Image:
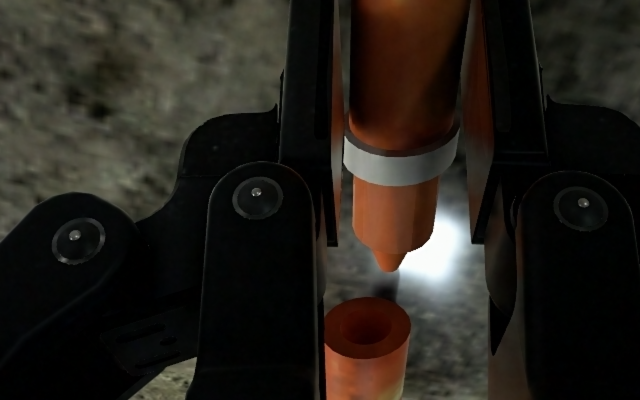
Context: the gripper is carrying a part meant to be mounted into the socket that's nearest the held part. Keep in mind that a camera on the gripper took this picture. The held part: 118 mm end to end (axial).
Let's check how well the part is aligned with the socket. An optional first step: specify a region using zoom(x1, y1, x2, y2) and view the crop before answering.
zoom(280, 80, 560, 360)
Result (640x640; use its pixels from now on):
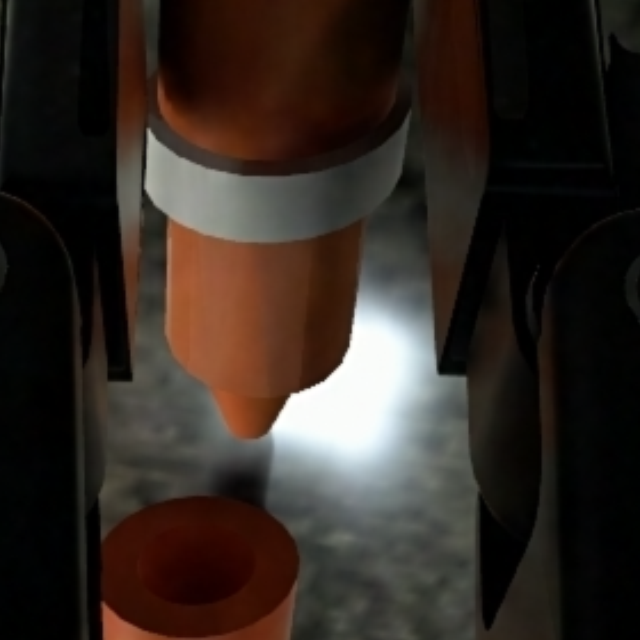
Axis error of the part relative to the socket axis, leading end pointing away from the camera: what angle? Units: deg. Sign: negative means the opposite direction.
8
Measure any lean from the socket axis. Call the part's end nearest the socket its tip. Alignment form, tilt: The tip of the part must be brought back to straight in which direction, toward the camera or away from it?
The tip must be brought back 8° toward the camera.
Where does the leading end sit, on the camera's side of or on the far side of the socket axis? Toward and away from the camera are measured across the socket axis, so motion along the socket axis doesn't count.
far side
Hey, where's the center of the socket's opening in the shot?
(196, 564)
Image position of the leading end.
(249, 423)
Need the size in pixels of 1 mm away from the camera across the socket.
7.8
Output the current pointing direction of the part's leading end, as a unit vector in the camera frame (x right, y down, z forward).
[0.02, 0.73, 0.68]
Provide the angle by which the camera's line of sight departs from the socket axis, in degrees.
45°
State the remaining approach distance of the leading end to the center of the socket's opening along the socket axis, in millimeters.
15 mm
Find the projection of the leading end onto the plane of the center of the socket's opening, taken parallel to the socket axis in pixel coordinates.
(240, 546)
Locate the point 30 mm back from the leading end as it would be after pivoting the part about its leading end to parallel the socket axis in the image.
(273, 128)
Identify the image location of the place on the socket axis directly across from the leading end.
(204, 440)
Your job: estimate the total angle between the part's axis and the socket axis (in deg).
8°
